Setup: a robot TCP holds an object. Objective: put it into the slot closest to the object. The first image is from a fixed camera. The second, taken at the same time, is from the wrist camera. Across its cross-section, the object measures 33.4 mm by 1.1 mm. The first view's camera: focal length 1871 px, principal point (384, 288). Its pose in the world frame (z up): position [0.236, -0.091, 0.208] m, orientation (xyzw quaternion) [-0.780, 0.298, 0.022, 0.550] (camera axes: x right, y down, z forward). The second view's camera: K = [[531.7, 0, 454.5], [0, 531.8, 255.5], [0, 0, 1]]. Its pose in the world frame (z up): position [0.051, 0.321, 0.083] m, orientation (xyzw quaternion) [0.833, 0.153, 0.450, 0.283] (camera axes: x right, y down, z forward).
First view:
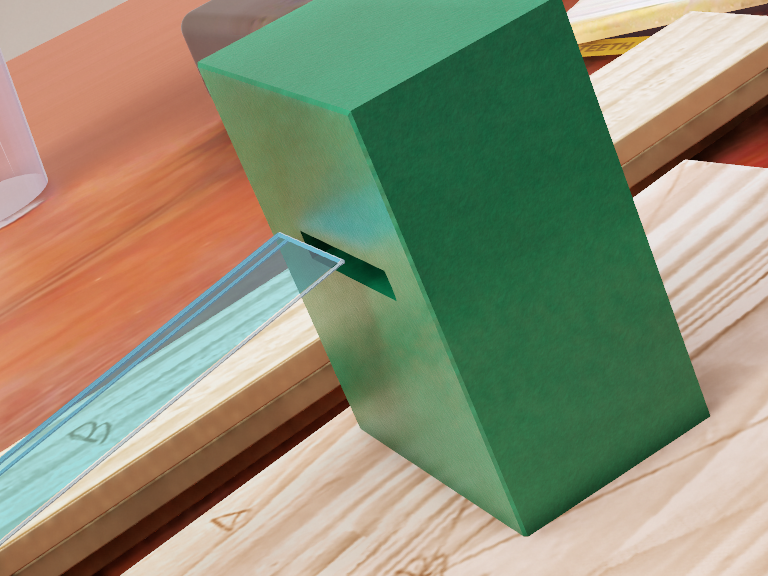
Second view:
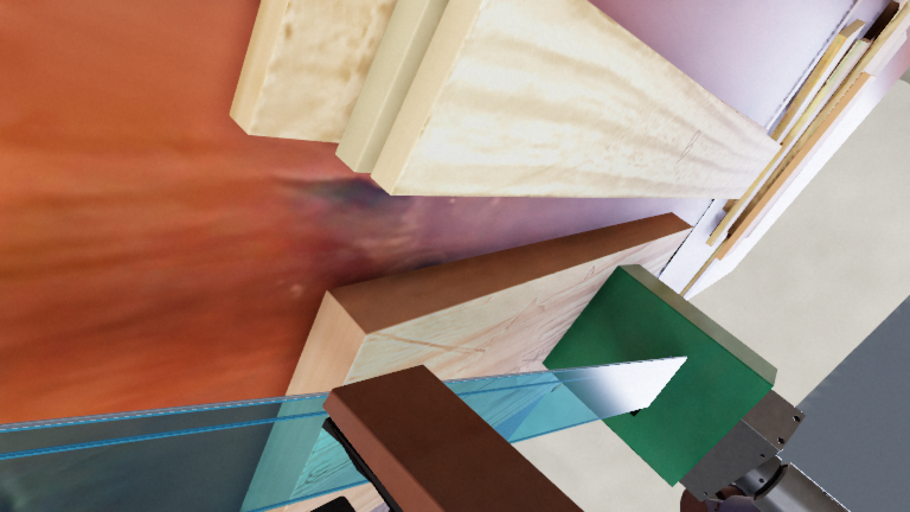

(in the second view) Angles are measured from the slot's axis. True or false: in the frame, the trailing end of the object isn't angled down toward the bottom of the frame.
True
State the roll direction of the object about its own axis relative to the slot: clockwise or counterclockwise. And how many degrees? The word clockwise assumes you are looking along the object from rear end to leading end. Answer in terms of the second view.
counterclockwise, 3°
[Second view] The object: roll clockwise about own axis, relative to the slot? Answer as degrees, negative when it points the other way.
-3
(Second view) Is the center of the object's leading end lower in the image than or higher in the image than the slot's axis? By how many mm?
higher, 4 mm
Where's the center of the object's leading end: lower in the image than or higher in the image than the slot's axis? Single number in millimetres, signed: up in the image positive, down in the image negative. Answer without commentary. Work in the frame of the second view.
4
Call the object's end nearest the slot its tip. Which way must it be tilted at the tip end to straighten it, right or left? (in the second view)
left
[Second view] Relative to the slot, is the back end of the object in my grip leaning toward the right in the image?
No
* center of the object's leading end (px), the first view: (311, 245)
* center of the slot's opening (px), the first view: (346, 264)
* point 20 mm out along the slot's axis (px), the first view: (259, 315)
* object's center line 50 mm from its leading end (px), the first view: (111, 408)
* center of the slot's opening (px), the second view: (652, 386)
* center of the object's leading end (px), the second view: (666, 381)
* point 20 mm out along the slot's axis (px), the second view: (642, 394)
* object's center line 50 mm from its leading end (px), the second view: (626, 389)
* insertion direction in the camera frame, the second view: [0.55, 0.00, 0.84]
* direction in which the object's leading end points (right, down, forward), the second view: [0.65, 0.11, 0.75]
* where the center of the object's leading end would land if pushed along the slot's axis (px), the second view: (668, 380)
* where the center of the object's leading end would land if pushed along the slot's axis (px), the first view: (322, 239)
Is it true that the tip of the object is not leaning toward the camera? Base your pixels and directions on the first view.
No
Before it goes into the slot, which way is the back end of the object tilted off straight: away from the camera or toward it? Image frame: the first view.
The back end is tilted 4° away from the camera.
